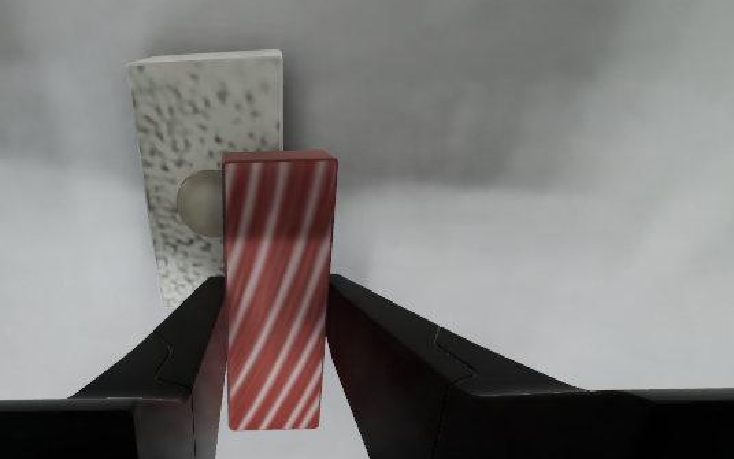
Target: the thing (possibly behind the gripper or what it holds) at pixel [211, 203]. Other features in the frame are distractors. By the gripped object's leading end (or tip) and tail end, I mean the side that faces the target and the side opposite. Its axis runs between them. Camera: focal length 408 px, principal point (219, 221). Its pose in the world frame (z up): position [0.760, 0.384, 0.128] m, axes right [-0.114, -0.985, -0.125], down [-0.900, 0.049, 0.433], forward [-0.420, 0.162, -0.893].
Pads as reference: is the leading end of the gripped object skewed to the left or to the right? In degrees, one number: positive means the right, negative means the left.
-0.5
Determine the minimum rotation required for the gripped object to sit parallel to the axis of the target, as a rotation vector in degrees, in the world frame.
[-8, -5, 0]
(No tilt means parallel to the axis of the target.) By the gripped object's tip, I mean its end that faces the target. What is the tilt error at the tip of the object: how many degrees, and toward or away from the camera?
6.9° away from the camera
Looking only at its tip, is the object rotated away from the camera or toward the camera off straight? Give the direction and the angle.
Away from the camera, 6.9°
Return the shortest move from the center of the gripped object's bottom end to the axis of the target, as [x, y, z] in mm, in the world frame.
[23.7, 14.1, 0.0]
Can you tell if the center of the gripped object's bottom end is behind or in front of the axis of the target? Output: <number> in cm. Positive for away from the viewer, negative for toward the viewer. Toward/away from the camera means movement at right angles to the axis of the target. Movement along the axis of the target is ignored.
2.00
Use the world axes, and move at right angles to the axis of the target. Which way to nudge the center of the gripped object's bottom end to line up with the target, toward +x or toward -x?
+x
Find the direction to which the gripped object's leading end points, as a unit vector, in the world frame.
[-0.09, 0.14, -0.99]
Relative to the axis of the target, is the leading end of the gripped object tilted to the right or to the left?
left
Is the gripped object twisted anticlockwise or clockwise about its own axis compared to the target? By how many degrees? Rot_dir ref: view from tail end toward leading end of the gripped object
clockwise, 1.5°
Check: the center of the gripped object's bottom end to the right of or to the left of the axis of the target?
right
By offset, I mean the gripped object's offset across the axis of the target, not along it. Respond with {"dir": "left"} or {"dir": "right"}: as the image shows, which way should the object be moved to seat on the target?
{"dir": "left"}
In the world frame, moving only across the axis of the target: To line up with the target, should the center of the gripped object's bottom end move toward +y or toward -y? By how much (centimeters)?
+y, 1.41 cm
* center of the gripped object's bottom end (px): (271, 290)
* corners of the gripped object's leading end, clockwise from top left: (220, 151), (326, 148), (311, 400), (227, 402)
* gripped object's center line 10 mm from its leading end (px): (276, 310)
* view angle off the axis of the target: 24.6°
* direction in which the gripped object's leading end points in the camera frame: [0.00, -0.34, 0.94]
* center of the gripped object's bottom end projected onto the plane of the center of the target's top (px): (271, 278)
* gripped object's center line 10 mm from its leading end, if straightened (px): (270, 313)
